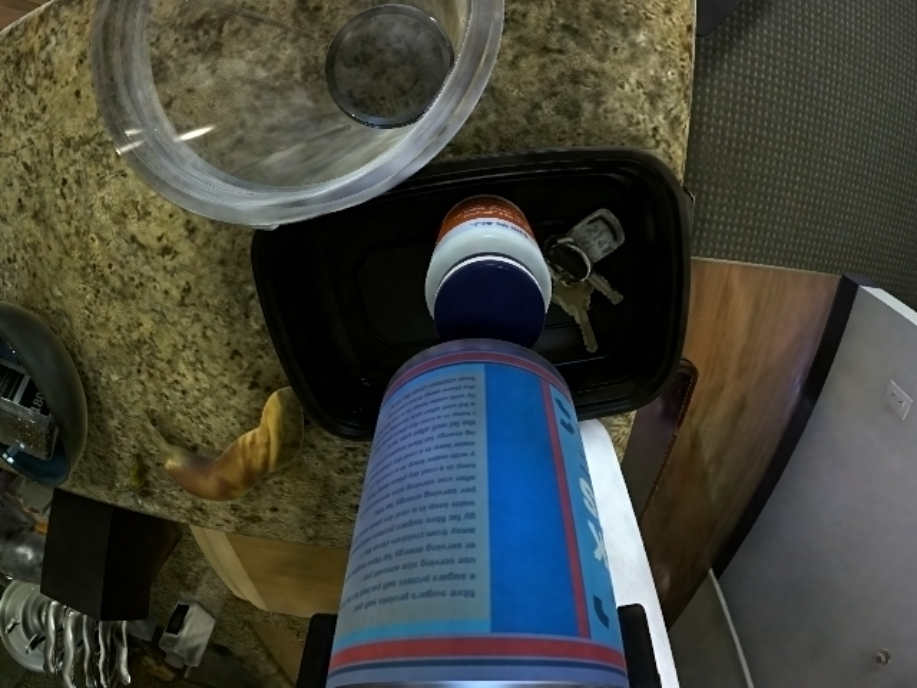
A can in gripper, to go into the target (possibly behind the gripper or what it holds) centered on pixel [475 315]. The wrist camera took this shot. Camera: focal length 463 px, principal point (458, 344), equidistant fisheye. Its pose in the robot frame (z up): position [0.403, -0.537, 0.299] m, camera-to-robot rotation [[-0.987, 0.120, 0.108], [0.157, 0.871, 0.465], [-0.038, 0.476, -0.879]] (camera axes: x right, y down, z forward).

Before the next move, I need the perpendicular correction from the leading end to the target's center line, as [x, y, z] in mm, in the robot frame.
[-0.1, -8.9, 0.0]
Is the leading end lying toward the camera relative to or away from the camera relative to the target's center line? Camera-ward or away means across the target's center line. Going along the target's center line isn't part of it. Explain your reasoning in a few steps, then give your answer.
Leading end at (477, 414), target at (475, 315)
Gap along the axis ≈ 70.4 mm
Pushed straight in, it lands at (477, 331)
Its miss has a component of 15.7 px away from the camera
Scale that way ≈ 1.78 px/mm
Offset = 15.7 / 1.78 = 8.8 mm
Answer: Away
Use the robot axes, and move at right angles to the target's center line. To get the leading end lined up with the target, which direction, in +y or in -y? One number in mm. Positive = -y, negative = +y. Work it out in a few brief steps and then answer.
Move right ≈ -1.3 mm, along [-0.99, 0.15, 0.00]
Move away from the camera ≈ -8.8 mm, along [0.15, 0.99, 0.00]
y: -1.3 × 0.15 + -8.8 × 0.99 = -8.9 mm
Answer: 8.9
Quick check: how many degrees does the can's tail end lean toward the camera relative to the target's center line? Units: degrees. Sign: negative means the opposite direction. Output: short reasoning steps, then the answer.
Leading end at (477, 414)
50 mm back along its center line: (477, 525)
If it were straight, that would be at (476, 515)
The difference has a component of 11.2 px away from the camera
At about 2.08 px/mm, that's 11.2 / 2.08 = 5.4 mm
Its tail end leans asin(5.4 / 50) = 6° that way, so its leading end points toward the camera
Answer: -6
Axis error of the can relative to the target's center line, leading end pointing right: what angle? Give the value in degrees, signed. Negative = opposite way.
-1
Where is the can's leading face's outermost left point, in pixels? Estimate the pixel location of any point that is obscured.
(383, 413)
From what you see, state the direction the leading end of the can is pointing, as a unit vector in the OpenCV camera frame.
[0.02, -0.57, 0.82]
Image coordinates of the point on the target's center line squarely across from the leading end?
(474, 395)
